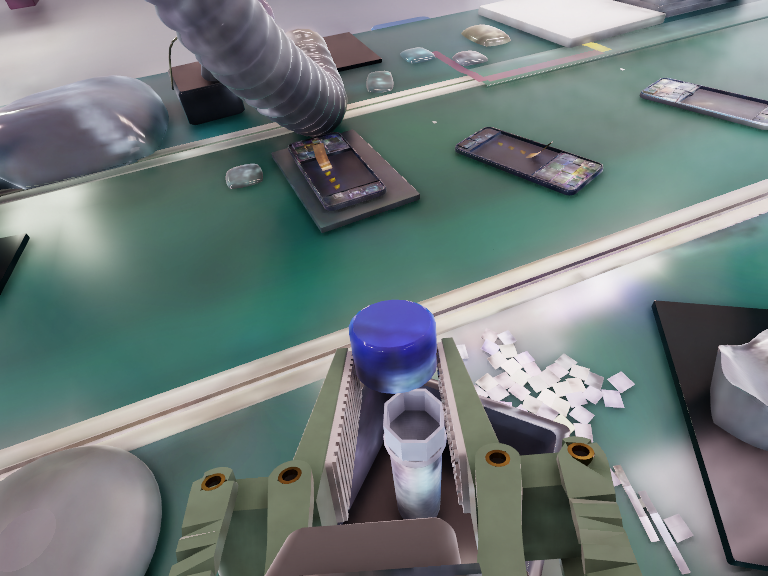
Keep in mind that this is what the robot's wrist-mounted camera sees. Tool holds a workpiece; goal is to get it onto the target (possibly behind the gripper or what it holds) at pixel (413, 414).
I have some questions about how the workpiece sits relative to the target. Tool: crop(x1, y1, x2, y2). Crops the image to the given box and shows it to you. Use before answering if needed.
crop(310, 280, 530, 500)
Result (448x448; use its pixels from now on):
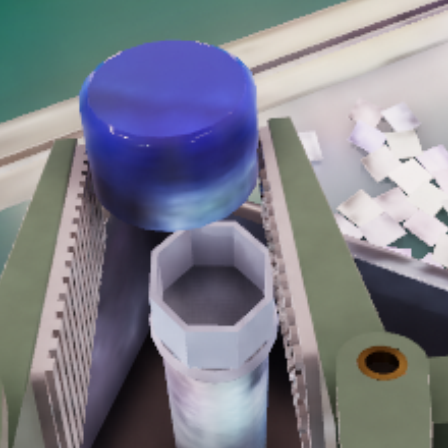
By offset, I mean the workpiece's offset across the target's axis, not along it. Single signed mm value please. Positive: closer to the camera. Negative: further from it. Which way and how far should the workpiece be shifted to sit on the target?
7.5
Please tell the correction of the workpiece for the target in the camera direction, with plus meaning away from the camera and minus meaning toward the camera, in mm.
-7.5 mm
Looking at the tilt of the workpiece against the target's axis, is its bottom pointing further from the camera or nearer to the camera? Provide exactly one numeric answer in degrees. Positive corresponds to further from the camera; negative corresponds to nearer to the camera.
-12
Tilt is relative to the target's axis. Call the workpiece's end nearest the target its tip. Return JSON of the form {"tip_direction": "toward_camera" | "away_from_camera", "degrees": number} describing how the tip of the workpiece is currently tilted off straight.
{"tip_direction": "toward_camera", "degrees": 12}
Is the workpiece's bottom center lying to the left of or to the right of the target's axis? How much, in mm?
6.0 mm left
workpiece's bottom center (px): [175, 169]
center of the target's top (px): [211, 274]
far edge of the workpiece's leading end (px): [172, 116]
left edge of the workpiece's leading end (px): [91, 176]
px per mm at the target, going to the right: 4.5
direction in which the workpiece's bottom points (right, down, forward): [0.09, 0.84, 0.54]
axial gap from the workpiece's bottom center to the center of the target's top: 29.4 mm
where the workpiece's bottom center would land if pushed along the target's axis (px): [182, 245]
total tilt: 12°
